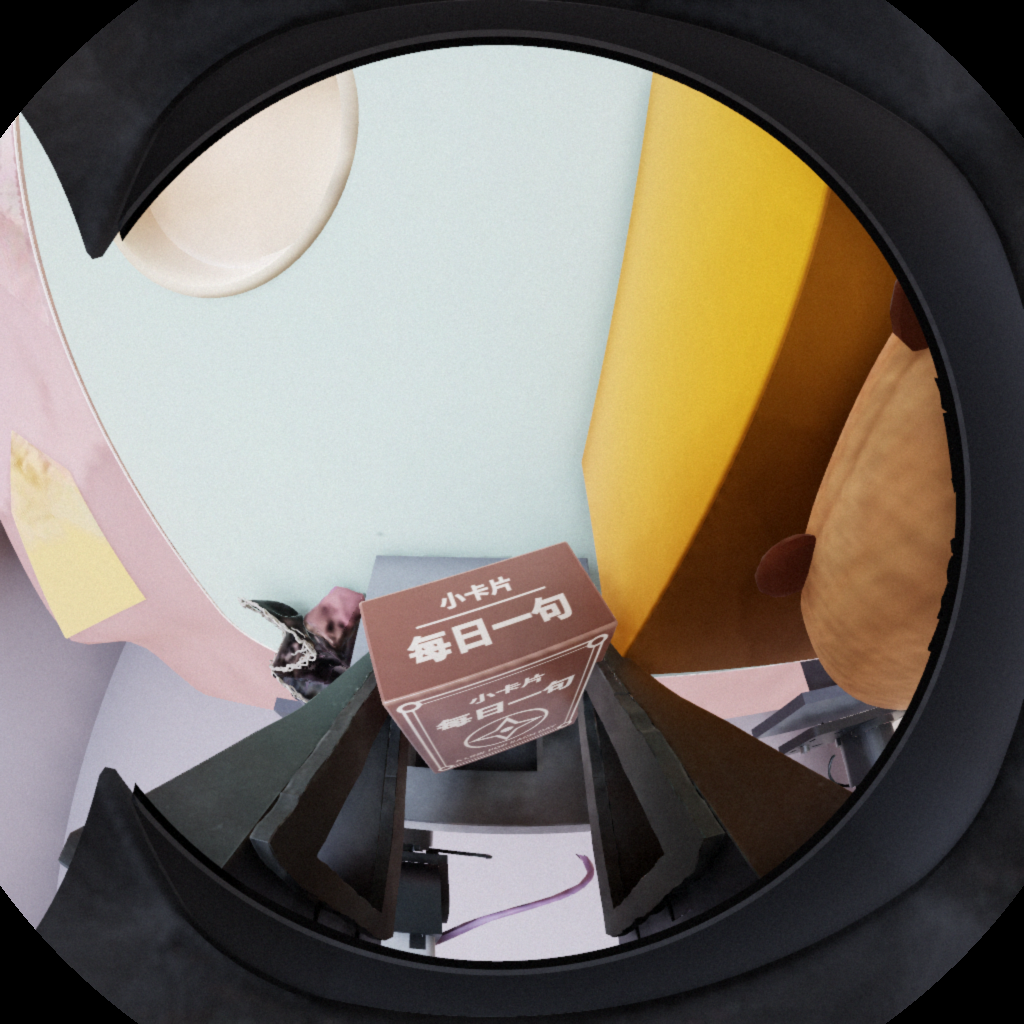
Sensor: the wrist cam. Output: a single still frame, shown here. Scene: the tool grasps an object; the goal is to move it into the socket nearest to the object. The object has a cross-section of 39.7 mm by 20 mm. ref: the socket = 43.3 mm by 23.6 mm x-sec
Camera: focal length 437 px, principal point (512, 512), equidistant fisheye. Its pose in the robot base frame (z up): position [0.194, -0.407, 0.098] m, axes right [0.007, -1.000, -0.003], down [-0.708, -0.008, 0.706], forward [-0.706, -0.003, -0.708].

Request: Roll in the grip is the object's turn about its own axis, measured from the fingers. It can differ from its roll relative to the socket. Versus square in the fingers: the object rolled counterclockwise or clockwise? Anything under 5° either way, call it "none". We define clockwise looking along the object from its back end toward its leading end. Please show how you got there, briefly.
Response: Across its leading end, its midline runs from (423, 741) to (559, 693)
Square in the fingers, that would run from (420, 717) to (566, 715)
So it's rolled about 20° counterclockwise
So: Counterclockwise
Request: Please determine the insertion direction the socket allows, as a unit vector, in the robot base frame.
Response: [-1.00, 0.00, 0.00]
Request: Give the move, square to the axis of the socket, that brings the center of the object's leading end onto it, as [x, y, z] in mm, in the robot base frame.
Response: [0.0, 7.4, 0.3]
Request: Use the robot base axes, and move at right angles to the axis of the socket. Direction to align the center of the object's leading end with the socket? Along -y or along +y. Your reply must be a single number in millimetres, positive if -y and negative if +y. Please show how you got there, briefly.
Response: Move right ≈ -7.3 mm, along [0.00, -0.98, -0.21]
Move to the far side ≈ 1.2 mm, along [0.00, 0.21, -0.98]
y: -7.3 × -0.98 + 1.2 × 0.21 = 7.4 mm
So: -7.4
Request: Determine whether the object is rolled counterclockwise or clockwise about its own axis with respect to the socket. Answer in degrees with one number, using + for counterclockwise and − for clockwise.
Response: +22
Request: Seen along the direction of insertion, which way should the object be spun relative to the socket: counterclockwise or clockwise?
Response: It should be spun clockwise.
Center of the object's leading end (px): (492, 718)
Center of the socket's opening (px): (469, 733)
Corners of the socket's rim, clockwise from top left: (403, 694), (541, 698), (543, 771), (394, 764)
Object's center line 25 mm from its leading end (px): (490, 684)
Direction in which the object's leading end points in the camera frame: [-0.01, 0.71, 0.71]
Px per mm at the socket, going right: 3.3
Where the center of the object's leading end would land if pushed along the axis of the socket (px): (494, 732)
